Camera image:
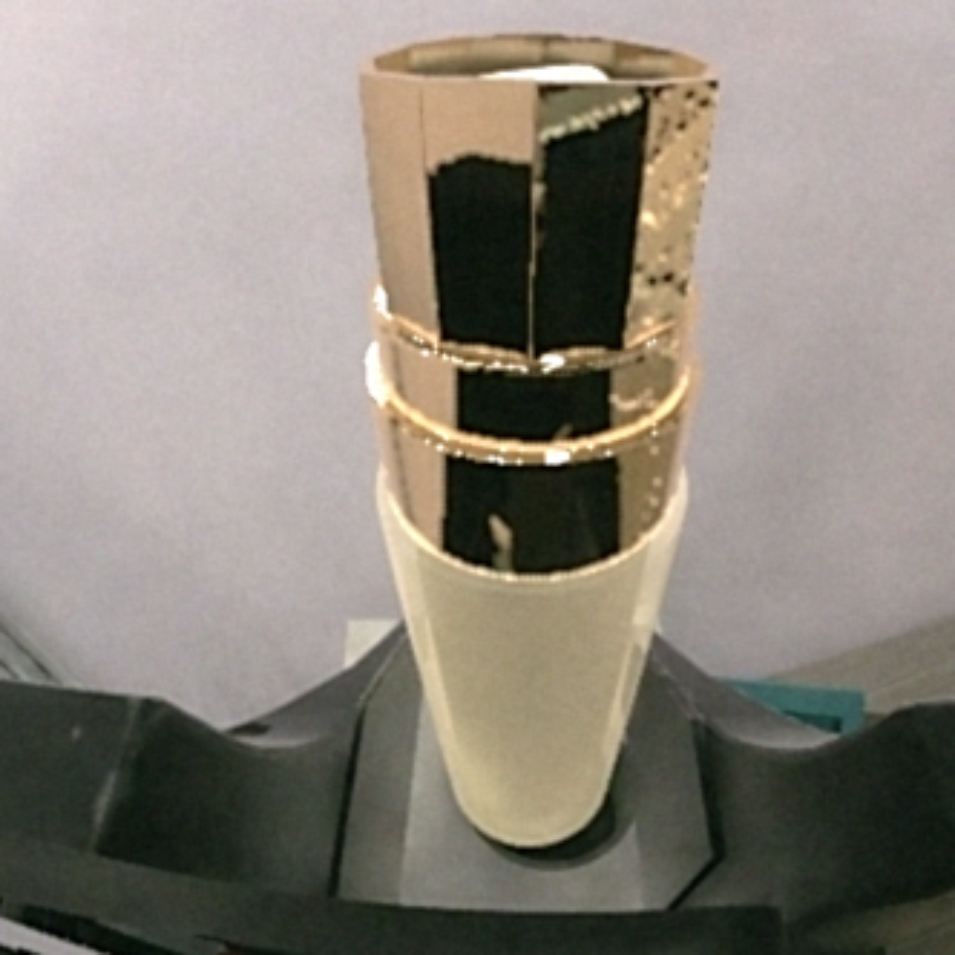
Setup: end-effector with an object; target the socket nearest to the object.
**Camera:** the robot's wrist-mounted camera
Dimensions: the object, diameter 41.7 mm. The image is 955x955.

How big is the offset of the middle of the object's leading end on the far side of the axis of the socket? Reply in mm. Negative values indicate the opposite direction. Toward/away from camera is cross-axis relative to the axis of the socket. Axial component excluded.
+3.0
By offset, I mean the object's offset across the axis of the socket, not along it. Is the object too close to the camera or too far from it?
Too far
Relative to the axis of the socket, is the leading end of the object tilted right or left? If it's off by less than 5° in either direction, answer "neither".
neither
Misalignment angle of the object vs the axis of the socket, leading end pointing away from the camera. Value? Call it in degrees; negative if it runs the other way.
-0.8
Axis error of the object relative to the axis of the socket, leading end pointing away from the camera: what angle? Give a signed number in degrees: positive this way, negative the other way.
-0.8
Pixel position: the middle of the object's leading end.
(529, 773)
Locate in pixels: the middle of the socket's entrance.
(551, 785)
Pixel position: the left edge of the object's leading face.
(453, 769)
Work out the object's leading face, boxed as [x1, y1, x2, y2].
[453, 705, 606, 846]
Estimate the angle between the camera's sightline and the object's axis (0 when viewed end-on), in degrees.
20.5°
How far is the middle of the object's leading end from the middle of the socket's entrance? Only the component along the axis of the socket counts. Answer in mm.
0.3 mm
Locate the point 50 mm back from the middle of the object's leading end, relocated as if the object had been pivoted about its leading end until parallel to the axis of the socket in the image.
(529, 691)
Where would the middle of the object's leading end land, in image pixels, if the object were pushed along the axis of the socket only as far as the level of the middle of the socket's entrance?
(529, 773)
